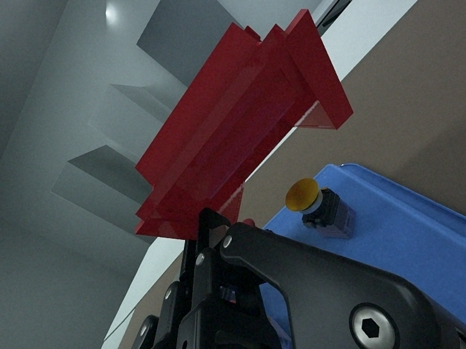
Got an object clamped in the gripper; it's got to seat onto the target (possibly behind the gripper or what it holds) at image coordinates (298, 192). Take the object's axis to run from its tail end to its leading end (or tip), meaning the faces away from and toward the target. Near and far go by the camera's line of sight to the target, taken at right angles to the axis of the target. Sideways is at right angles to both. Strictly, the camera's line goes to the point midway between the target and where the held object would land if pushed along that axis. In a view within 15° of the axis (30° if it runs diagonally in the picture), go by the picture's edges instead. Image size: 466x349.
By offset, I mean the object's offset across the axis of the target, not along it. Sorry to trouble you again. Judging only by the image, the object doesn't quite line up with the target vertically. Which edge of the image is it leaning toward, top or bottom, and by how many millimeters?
Top, 4.9 mm
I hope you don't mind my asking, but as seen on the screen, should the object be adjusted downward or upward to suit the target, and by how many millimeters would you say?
Downward, 4.9 mm
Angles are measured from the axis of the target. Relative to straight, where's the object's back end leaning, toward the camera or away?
It's leaning away from the camera.
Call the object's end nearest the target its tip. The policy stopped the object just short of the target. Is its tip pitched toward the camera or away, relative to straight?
Its tip is pitched toward the camera.
